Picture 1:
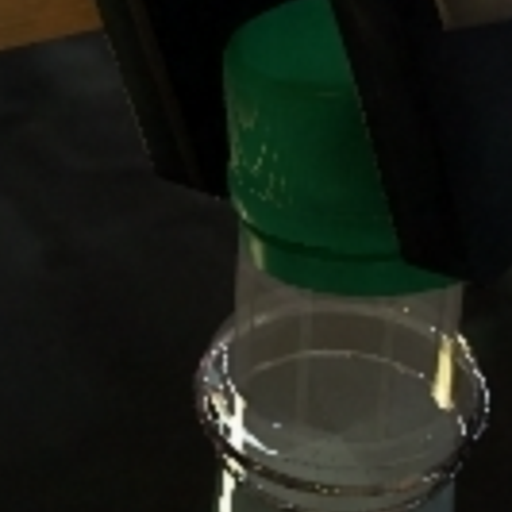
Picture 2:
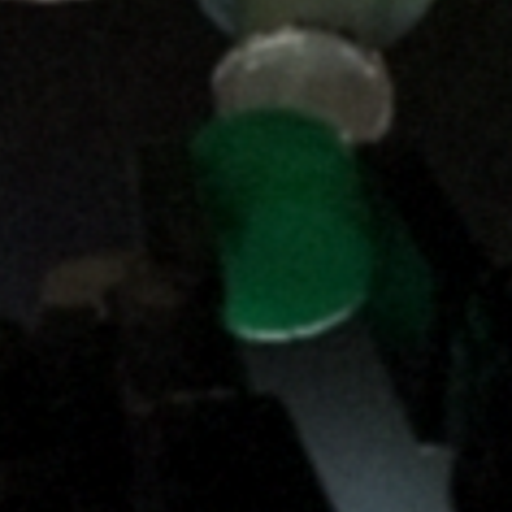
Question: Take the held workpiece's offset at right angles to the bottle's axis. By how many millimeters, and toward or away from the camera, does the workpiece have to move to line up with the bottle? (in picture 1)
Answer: 3 mm away from the camera.
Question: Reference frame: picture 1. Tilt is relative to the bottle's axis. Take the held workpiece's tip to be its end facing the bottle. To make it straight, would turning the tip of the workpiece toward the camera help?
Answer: No
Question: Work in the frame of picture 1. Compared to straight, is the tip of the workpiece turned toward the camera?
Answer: Yes
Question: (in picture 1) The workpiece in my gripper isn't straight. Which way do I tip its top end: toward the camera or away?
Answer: Toward the camera.
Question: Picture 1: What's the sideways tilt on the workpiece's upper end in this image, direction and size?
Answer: Left, 8°
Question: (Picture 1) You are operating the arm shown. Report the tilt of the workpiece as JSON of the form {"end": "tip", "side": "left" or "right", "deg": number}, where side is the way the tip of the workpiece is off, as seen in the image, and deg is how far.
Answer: {"end": "tip", "side": "right", "deg": 8}
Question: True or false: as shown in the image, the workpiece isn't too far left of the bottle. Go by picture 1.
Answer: True
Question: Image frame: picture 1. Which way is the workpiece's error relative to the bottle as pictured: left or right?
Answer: Right
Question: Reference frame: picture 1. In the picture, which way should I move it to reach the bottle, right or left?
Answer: left
